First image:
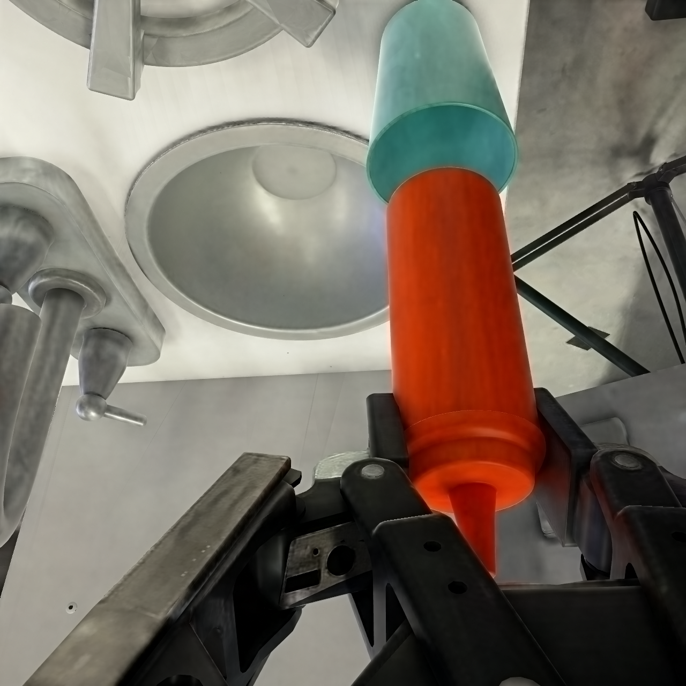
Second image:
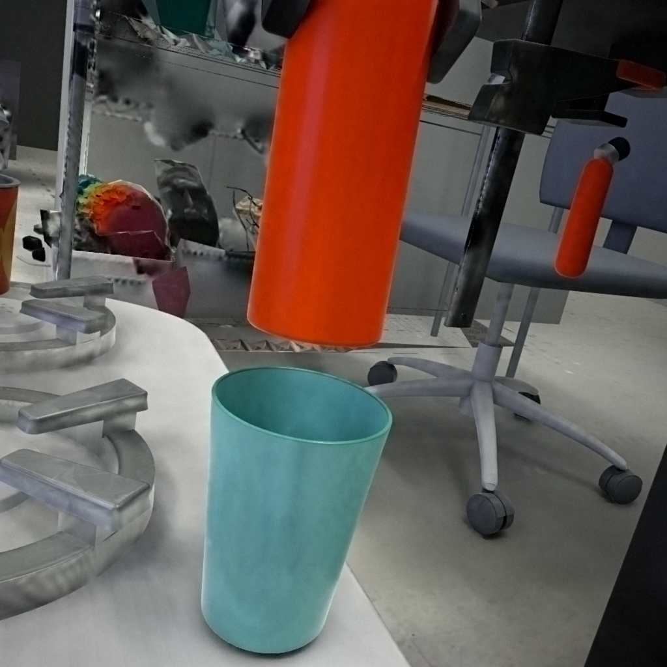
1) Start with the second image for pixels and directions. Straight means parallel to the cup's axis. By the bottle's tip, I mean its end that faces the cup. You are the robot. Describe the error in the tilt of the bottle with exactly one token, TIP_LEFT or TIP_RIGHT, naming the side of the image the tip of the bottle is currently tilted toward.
TIP_RIGHT
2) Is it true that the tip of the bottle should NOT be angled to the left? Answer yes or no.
no
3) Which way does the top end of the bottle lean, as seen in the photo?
Left
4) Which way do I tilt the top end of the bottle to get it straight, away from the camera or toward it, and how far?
Toward the camera, 4 degrees
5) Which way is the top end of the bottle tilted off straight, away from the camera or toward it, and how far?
Away from the camera, 4 degrees
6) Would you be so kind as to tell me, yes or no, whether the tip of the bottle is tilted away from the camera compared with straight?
No
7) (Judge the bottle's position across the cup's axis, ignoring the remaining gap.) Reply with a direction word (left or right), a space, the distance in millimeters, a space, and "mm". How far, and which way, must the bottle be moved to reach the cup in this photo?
right 0.7 mm
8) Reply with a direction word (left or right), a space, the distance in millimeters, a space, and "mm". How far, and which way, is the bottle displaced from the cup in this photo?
left 0.7 mm
